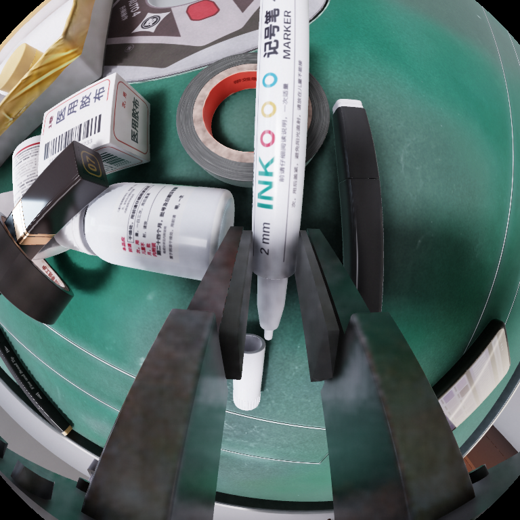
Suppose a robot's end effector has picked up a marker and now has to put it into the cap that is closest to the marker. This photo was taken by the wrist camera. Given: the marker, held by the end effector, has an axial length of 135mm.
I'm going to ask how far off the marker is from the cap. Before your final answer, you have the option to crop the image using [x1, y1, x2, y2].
[190, 250, 340, 400]
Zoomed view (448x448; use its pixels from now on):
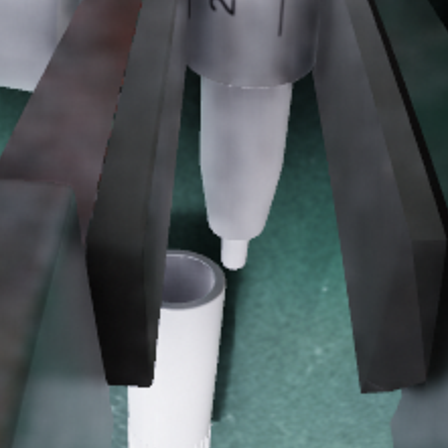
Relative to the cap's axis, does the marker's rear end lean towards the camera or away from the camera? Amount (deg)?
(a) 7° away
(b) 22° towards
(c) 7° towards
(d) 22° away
c
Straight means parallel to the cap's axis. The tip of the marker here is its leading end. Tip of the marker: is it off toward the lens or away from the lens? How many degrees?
Away from the lens, 7°
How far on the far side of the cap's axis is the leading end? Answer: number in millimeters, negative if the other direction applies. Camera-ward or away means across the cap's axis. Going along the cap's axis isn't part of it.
-4
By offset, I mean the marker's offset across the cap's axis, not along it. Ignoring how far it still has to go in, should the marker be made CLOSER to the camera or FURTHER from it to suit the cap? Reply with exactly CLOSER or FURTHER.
FURTHER
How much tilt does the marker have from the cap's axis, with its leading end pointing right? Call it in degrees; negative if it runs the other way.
1
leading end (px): (233, 266)
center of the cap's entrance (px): (175, 277)
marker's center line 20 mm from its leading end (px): (242, 147)
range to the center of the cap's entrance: 10.3 cm
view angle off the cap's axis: 52°
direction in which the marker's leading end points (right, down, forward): [-0.03, 0.91, 0.42]
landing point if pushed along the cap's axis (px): (230, 300)
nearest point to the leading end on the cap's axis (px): (176, 244)
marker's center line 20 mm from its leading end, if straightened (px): (245, 137)
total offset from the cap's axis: 9 mm
